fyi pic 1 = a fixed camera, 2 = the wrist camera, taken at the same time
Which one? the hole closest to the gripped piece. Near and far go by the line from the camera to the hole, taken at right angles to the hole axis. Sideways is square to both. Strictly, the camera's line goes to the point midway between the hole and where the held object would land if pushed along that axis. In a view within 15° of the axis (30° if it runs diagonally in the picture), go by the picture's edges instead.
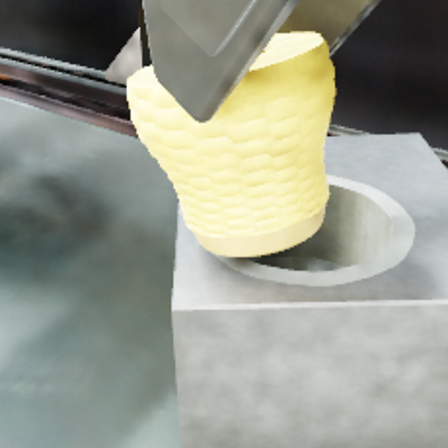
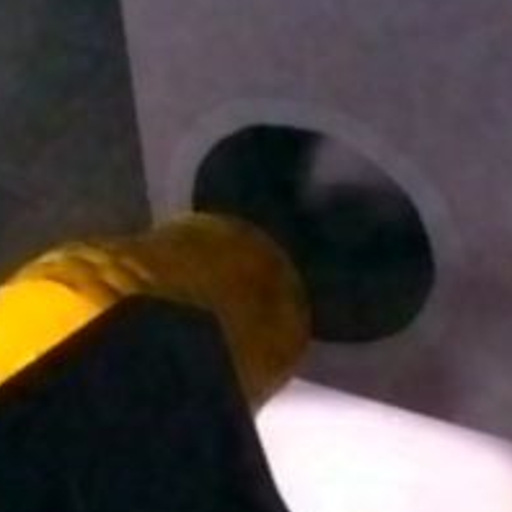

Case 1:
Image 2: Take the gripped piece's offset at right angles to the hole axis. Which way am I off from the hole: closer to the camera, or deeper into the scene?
Deeper into the scene.
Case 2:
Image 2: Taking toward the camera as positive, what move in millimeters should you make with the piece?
12.7 mm
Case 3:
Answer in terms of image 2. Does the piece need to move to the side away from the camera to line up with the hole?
No
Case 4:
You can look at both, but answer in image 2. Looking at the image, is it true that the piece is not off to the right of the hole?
Yes
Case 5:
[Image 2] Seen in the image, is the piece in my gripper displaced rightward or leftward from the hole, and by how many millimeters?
Leftward, 3.3 mm
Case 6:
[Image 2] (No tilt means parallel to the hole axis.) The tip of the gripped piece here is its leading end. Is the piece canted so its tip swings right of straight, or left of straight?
Right
